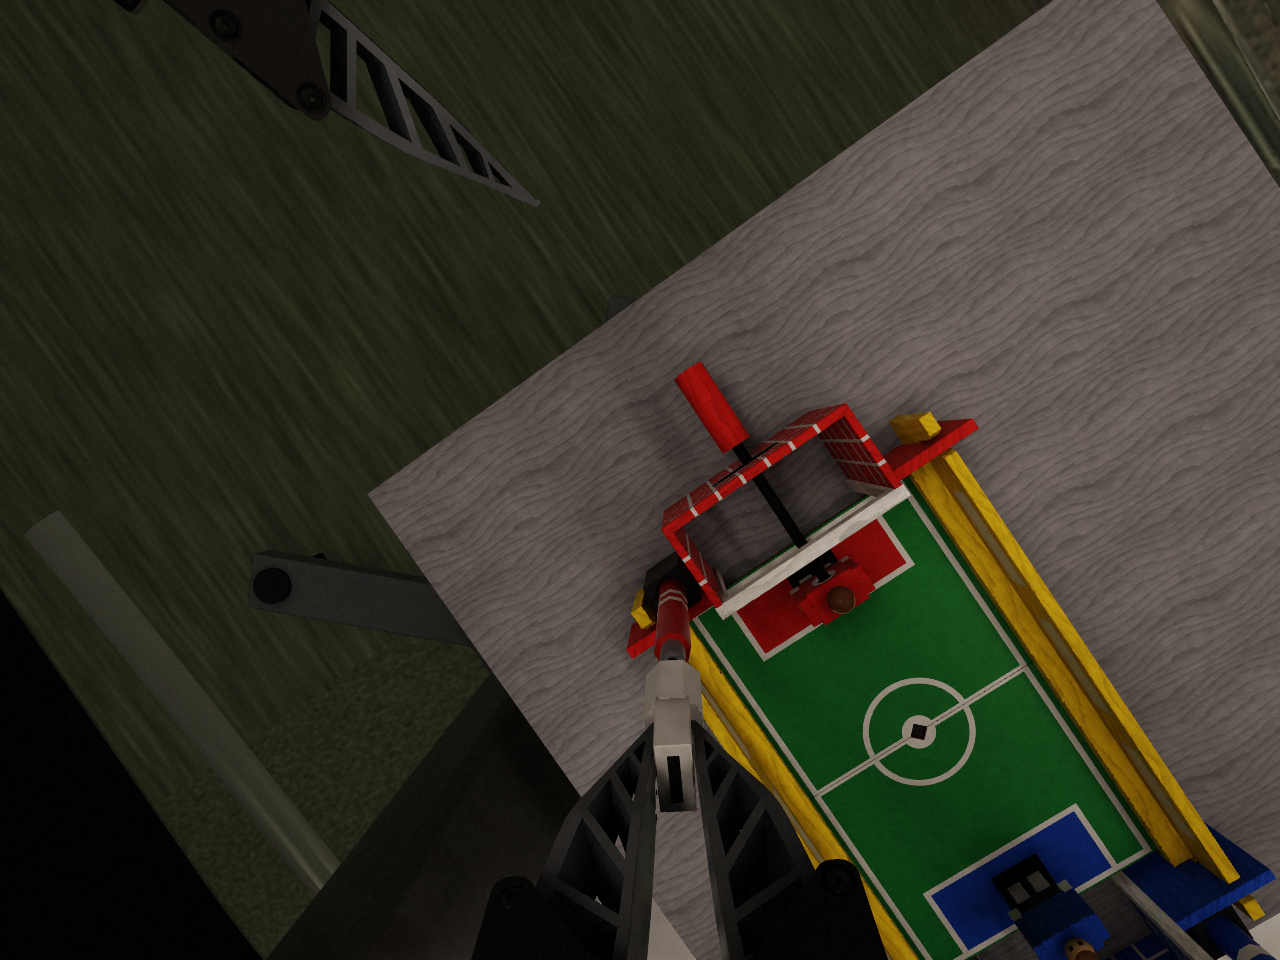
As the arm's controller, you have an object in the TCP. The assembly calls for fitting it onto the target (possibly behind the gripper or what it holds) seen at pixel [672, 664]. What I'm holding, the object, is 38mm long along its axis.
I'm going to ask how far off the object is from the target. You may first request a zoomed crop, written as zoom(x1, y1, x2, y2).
zoom(600, 620, 740, 760)
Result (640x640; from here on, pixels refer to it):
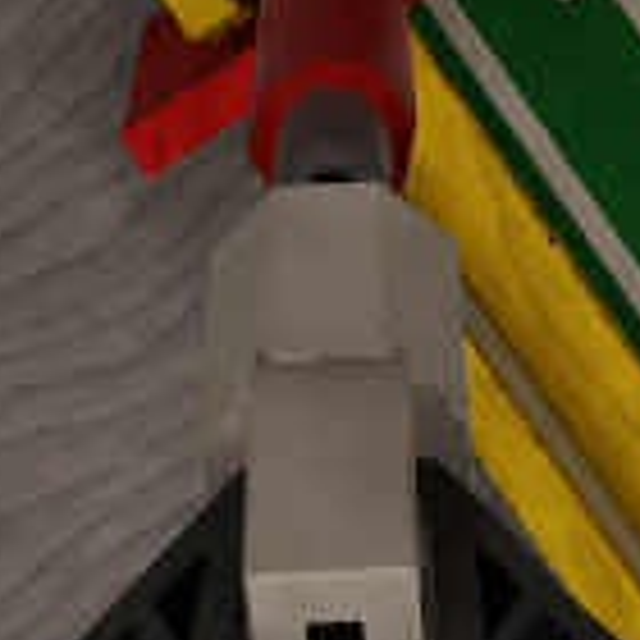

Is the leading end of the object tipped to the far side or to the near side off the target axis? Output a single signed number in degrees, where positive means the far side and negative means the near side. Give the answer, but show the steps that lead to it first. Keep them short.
If it were straight, the object would be seen about 22° from end-on
It's seen about 36° from end-on
Its back end leans 36 - 22 = 14° to the far side, so its leading end points to the near side
Final answer: -14

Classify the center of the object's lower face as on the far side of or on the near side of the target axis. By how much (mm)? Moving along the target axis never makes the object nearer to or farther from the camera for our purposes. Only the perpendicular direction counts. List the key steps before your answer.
Leading end at x=336, y=286, target at x=333, y=201
Gap along the axis ≈ 13.6 mm
Pushed straight on, it lands at x=336, y=211
Its miss has a component of 10.0 px to the far side
Scale that way ≈ 13.99 px/mm
Offset = 10.0 / 13.99 = 0.7 mm
Final answer: 0.7 mm to the far side

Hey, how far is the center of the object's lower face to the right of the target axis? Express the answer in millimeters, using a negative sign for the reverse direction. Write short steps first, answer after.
Leading end at x=336, y=286, target at x=333, y=201
Gap along the axis ≈ 13.6 mm
Pushed straight on, it lands at x=336, y=211
Its miss has a component of 3.0 px right
Scale that way ≈ 14.3 px/mm
Offset = 3.0 / 14.3 = 0.2 mm
Final answer: 0.2

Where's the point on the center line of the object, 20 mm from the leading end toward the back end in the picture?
x=340, y=496

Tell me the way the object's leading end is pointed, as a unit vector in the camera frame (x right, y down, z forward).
[0.04, -0.31, 0.95]

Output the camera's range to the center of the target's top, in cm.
20.8 cm

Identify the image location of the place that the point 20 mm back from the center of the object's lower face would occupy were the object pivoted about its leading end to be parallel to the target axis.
x=336, y=419
